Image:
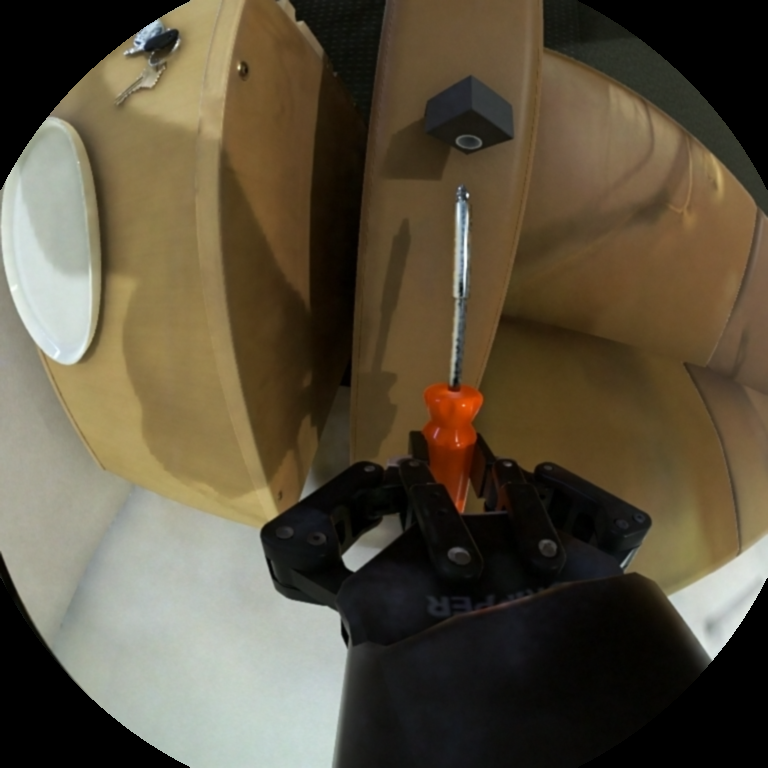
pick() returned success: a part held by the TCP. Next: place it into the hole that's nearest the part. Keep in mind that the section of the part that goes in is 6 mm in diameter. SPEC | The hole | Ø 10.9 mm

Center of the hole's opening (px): [468, 142]
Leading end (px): [462, 184]
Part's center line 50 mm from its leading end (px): [461, 282]
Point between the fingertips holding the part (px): [444, 445]
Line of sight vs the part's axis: 68 deg
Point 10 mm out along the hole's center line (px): [468, 157]
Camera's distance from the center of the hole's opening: 16.5 cm
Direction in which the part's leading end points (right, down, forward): [0.02, -0.95, -0.30]
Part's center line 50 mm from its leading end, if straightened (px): [454, 280]
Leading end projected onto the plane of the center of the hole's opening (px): [463, 144]
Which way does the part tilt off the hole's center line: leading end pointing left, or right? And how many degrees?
Left, 3 deg
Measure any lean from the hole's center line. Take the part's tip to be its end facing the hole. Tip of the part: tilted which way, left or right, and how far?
3° to the left
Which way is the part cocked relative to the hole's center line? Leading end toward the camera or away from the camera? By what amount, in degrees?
Toward, 4 deg
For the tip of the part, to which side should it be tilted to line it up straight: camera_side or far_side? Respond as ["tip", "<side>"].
["tip", "far_side"]
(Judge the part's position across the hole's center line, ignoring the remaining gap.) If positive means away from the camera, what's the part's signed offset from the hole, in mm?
+3.3 mm
